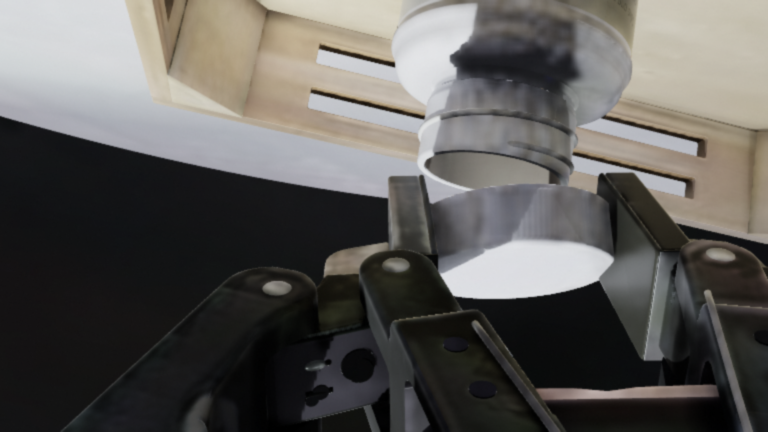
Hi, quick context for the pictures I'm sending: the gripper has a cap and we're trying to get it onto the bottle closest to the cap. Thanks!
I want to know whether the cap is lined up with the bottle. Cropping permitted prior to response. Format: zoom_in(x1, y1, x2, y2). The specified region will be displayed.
zoom_in(380, 0, 740, 360)
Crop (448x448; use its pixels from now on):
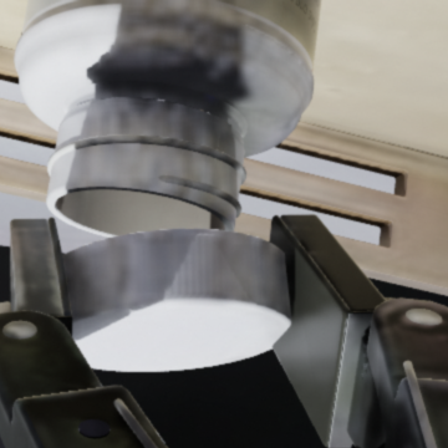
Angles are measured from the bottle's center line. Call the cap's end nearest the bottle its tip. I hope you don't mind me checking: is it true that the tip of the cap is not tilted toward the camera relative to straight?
Yes
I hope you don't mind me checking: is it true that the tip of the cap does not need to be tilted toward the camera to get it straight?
No
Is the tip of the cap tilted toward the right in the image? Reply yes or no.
no
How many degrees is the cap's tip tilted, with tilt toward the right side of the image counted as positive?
-12°
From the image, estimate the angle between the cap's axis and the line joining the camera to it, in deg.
70
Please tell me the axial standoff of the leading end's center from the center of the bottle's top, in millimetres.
14
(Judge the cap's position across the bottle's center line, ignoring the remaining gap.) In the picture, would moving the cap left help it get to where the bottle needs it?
Yes
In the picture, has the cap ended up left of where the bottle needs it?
No
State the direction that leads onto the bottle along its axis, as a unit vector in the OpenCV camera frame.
[0.18, -0.96, 0.22]
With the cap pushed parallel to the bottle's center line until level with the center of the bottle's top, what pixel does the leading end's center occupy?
[174, 193]
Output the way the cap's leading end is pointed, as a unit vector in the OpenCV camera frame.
[-0.03, -0.94, 0.35]
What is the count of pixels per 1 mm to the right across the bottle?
5.5
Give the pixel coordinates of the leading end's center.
[162, 274]
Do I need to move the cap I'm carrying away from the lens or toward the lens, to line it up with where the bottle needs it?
I need to move it away from the lens.
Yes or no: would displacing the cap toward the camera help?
No
